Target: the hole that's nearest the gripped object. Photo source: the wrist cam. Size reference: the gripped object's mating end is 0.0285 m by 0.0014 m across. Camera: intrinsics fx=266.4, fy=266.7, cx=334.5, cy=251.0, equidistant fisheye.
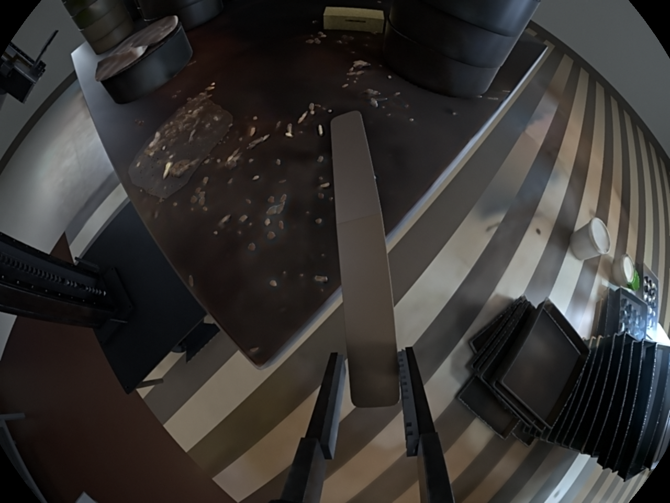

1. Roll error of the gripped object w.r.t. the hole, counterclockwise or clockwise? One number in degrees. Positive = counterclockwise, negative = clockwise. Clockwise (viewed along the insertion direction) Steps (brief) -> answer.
Across its leading end, its midline runs from (333, 118) to (356, 110)
Matched to the hole, that would run from (332, 114) to (357, 114)
So it's rolled about 23° counterclockwise
Final answer: +23
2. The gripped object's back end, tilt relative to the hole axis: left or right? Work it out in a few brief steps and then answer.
Leading end at (344, 114)
50 mm back along its center line: (349, 149)
If it were straight, that would be at (340, 156)
The difference has a component of 8.2 px right
At about 1.28 px/mm, that's 8.2 / 1.28 = 6.4 mm
Its back end leans asin(6.4 / 50) = 7° that way, so its leading end points left
Final answer: right
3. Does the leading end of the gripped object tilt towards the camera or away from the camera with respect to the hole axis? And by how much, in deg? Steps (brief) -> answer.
Leading end at (344, 114)
50 mm back along its center line: (349, 149)
If it were straight, that would be at (340, 156)
The difference has a component of 6.1 px towards the camera
At about 0.78 px/mm, that's 6.1 / 0.78 = 7.8 mm
Its back end leans asin(7.8 / 50) = 9° that way, so its leading end points away from the camera
Final answer: away, 9°
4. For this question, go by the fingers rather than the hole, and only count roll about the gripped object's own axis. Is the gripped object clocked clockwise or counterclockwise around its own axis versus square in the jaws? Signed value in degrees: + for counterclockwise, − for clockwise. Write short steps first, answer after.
Across its leading end, its midline runs from (333, 118) to (356, 110)
Square in the fingers, that would run from (332, 116) to (357, 112)
So it's rolled about 12° counterclockwise
Final answer: +12
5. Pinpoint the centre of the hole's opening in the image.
(355, 21)
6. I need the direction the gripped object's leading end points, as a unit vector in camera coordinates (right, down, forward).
[-0.05, -0.90, 0.44]
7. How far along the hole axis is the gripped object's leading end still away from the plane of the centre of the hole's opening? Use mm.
Can't tell exactly from this far: probably 187 to 232 mm. A closer look would help.
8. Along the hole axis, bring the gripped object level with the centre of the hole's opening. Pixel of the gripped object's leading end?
(353, 19)
